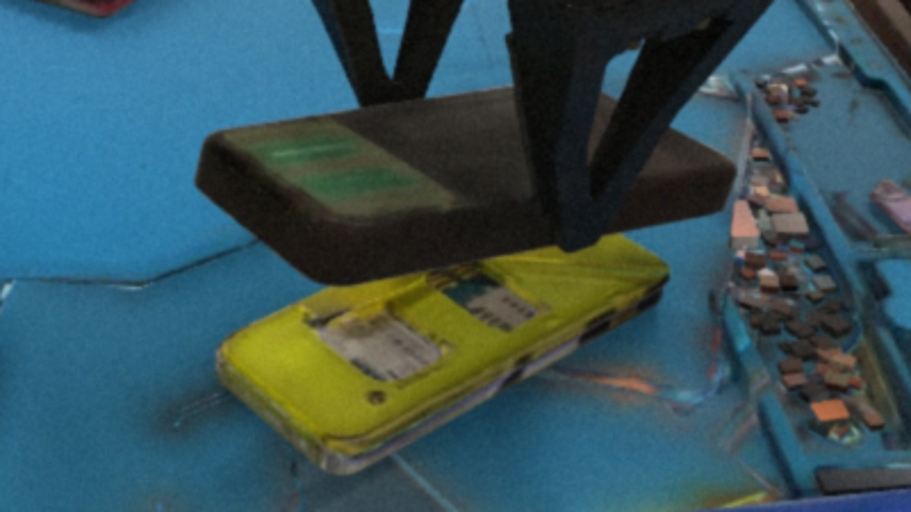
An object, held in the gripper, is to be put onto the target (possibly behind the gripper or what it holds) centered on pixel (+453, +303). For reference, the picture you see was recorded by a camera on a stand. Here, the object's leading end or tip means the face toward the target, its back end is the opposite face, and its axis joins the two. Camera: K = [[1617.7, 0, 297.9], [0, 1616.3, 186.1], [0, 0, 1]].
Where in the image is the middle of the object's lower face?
[461, 191]
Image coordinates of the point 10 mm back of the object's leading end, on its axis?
[469, 155]
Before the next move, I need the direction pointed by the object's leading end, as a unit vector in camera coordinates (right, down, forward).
[-0.16, 0.90, 0.40]
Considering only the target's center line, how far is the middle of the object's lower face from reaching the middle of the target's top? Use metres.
0.0371 m
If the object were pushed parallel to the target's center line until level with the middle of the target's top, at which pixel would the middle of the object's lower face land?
[452, 309]
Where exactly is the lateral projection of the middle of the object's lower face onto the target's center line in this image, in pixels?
[462, 186]
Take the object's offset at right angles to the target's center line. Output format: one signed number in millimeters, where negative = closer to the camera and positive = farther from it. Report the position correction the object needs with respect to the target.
2.7
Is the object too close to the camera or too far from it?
Too close
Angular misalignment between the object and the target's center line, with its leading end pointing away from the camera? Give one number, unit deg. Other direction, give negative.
-10
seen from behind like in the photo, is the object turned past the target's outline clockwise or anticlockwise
clockwise
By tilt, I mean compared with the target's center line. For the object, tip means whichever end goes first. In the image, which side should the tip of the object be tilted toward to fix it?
Right
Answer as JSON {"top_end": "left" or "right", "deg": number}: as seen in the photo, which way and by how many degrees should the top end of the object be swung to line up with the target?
{"top_end": "left", "deg": 7}
